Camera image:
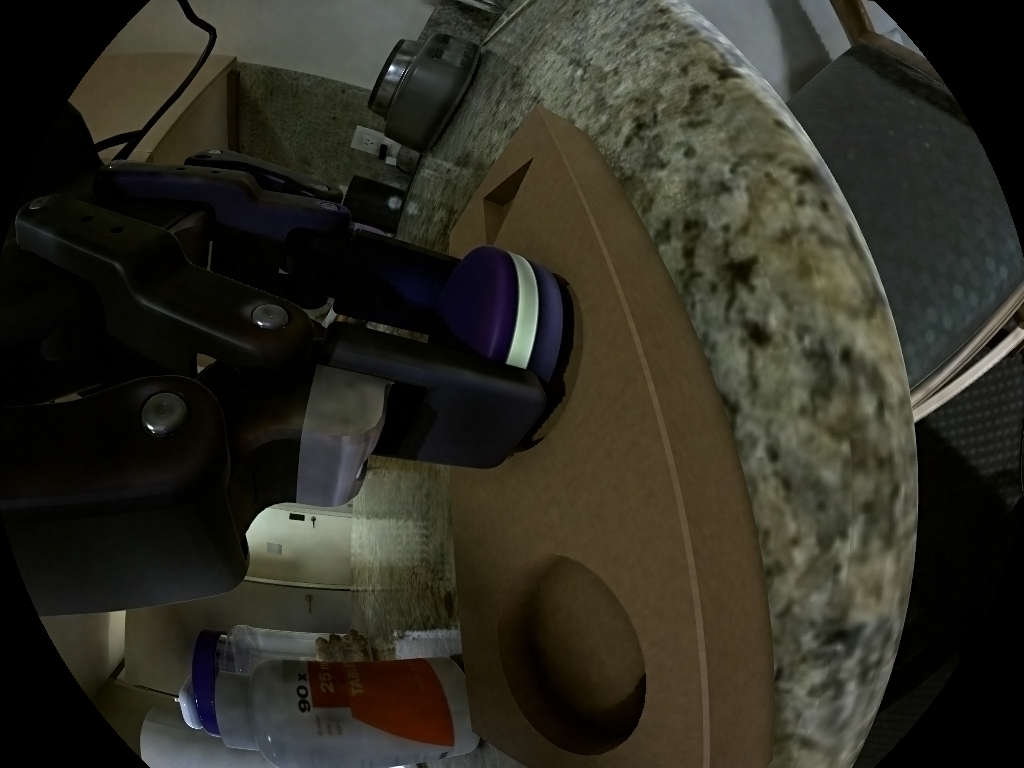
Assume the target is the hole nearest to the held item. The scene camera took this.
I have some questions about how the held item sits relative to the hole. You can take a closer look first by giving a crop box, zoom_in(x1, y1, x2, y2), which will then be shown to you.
zoom_in(320, 180, 710, 570)
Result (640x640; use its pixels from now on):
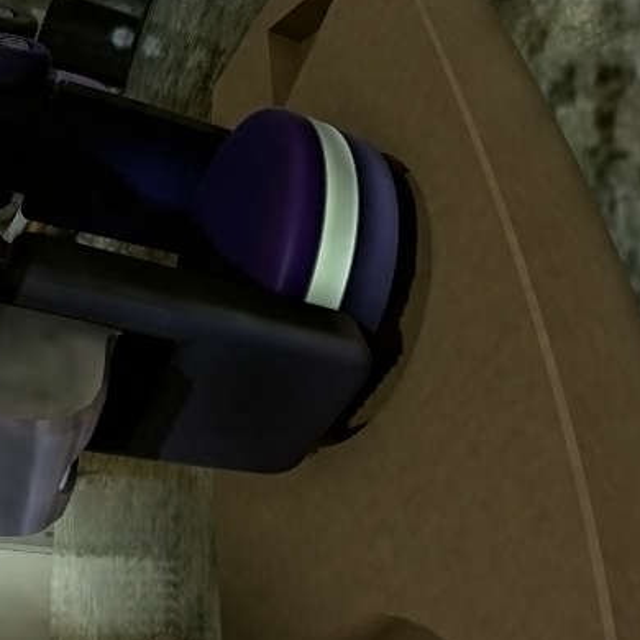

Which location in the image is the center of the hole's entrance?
x=328, y=295

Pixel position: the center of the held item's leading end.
x=311, y=271

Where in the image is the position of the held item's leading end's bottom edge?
x=276, y=406

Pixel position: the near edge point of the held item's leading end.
x=393, y=291

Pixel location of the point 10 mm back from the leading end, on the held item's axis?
x=247, y=254

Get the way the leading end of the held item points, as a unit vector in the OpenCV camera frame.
[0.85, 0.18, 0.50]

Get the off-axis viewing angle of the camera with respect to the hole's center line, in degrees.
60°

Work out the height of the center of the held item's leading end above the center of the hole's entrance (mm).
1 mm

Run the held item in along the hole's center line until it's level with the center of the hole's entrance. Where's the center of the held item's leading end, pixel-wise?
x=314, y=272

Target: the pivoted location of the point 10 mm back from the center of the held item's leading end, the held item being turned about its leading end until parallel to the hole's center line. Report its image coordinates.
x=247, y=254

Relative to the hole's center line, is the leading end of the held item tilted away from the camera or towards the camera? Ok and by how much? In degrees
0°

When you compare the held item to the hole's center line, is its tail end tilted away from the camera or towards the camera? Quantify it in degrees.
0°

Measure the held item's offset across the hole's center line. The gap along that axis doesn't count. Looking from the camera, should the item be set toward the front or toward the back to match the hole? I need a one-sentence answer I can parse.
It should be set toward the front.

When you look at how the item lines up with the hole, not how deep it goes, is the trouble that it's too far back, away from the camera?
Yes

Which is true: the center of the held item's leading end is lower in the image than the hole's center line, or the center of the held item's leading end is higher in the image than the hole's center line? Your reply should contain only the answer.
higher

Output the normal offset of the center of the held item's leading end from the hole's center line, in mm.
6 mm
